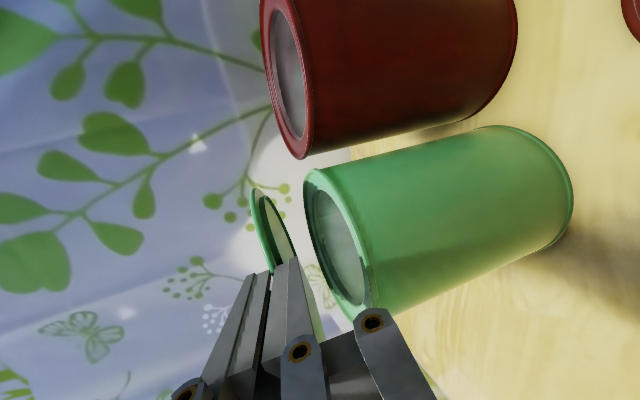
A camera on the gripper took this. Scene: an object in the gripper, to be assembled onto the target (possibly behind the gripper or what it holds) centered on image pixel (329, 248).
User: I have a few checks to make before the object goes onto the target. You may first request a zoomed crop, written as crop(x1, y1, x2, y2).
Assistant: crop(140, 70, 420, 350)
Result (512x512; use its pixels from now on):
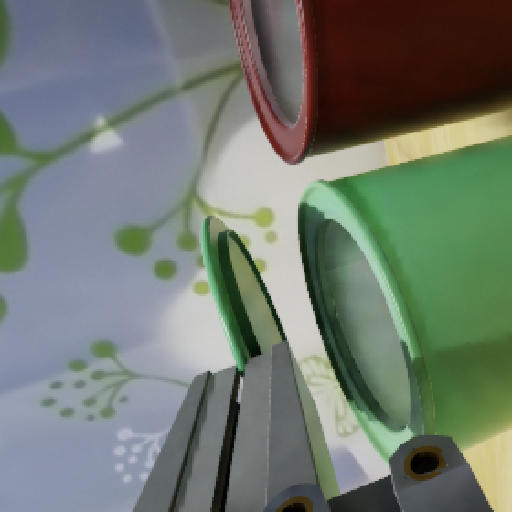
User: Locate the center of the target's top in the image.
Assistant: (346,325)
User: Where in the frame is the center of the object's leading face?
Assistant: (269,324)
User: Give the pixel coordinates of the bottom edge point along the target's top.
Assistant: (397,476)
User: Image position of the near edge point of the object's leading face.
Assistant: (252,329)
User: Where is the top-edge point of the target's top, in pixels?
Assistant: (301,189)
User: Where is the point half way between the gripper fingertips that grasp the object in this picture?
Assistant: (256,398)
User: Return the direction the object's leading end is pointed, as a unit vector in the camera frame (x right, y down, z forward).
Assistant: [0.92, -0.38, 0.06]
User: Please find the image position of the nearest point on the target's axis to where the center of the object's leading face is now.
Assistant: (280,348)
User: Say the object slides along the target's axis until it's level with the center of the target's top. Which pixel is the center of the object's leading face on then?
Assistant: (332,304)
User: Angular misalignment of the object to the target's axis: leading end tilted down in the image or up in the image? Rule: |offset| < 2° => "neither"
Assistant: up
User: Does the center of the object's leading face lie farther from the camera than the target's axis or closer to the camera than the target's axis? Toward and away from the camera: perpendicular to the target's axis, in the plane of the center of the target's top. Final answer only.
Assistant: farther
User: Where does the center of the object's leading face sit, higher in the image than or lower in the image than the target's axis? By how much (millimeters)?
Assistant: higher, 9.0 mm
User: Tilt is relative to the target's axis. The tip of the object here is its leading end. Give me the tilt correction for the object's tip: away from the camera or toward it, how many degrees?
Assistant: Away from the camera, 13°
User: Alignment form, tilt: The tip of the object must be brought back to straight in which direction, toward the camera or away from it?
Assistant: The tip must be brought back 13° away from the camera.
